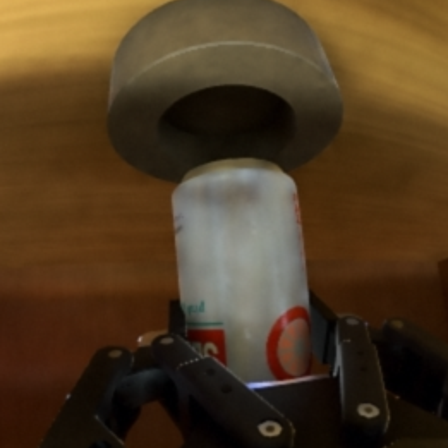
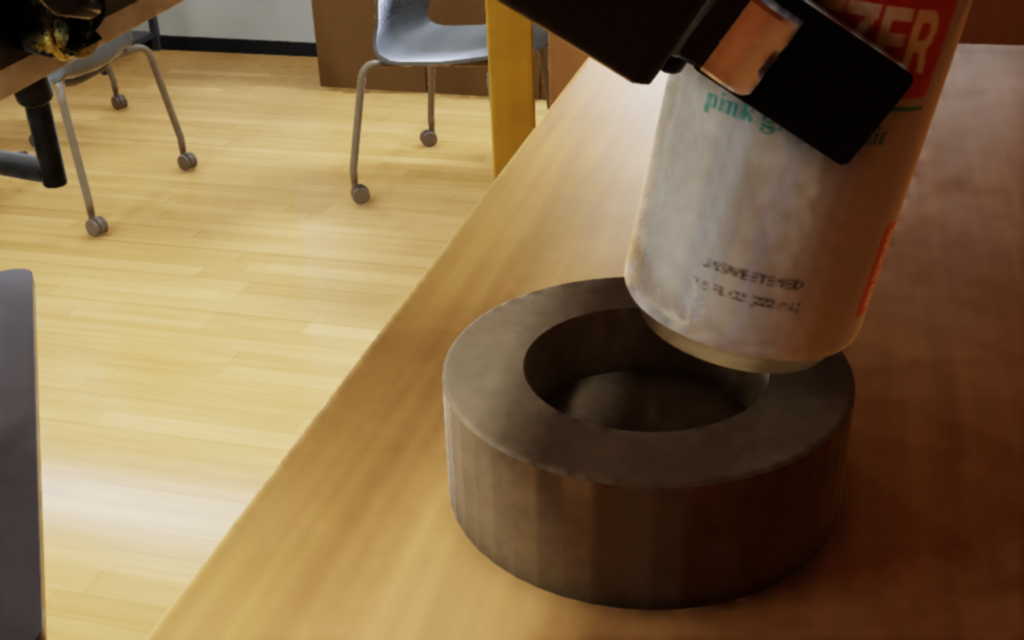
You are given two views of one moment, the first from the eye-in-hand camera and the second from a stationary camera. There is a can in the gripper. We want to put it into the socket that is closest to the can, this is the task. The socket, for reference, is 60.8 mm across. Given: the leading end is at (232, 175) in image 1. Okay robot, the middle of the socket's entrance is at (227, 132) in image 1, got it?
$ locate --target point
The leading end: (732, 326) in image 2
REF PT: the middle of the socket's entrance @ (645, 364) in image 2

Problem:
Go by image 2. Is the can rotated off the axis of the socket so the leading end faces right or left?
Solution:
Left
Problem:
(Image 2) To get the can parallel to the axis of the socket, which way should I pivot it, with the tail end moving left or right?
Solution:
Left
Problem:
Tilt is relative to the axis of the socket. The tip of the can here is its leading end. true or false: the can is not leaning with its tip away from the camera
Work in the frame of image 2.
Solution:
true
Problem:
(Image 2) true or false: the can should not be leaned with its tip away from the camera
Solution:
false
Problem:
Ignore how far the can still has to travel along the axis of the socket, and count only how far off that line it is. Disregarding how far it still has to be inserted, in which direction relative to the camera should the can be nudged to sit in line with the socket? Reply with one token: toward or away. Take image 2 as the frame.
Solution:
toward
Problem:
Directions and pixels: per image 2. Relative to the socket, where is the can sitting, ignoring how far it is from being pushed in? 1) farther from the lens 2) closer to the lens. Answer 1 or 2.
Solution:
1
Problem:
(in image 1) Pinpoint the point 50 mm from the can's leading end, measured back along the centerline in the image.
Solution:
(242, 281)
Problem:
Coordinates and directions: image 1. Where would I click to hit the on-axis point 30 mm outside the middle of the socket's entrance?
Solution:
(235, 193)
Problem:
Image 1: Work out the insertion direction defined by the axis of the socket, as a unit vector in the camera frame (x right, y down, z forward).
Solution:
[-0.06, -0.98, 0.17]
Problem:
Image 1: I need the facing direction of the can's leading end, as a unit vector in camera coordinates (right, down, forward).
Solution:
[-0.09, -1.00, -0.01]
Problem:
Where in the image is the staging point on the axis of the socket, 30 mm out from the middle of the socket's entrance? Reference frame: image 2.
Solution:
(648, 254)
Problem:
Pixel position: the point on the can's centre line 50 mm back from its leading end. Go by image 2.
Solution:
(786, 133)
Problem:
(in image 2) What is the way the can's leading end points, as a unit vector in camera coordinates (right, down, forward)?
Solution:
[-0.16, 0.87, 0.46]
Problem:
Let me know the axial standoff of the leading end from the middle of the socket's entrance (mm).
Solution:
9.9 mm
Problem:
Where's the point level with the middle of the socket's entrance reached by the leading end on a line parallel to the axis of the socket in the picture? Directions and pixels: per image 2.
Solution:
(729, 361)
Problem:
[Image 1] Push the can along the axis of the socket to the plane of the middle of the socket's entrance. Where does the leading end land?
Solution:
(229, 158)
